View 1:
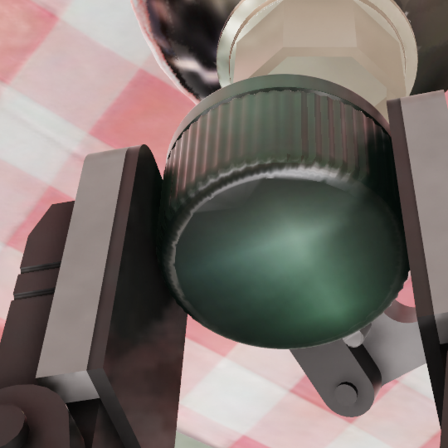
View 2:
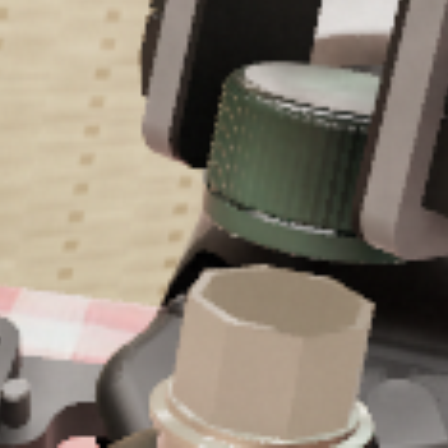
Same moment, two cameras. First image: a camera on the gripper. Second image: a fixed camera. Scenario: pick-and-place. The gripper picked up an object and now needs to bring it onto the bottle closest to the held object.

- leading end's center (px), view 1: [284, 173]
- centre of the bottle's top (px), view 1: [318, 122]
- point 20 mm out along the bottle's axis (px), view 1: [321, 212]
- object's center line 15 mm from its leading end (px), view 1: [284, 251]
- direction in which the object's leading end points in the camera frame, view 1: [-0.02, -0.61, 0.79]
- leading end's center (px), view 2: [318, 223]
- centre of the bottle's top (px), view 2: [282, 299]
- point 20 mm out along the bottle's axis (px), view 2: [308, 148]
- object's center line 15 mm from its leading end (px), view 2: [341, 108]
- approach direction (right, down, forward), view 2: [-0.18, 0.98, 0.10]
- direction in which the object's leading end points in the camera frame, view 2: [-0.19, 0.98, 0.07]
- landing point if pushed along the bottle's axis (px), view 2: [303, 311]
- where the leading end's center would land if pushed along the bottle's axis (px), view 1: [285, 123]
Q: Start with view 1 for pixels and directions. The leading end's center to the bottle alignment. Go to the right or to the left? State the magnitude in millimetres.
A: right, 4.4 mm
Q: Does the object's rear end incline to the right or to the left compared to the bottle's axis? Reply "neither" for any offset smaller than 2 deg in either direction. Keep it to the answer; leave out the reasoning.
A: neither
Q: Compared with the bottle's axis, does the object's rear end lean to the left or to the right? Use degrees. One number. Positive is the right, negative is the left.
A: 0
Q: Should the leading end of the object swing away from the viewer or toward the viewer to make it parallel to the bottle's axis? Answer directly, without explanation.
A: away
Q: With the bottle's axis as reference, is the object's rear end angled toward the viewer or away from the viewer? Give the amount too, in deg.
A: away, 2 deg
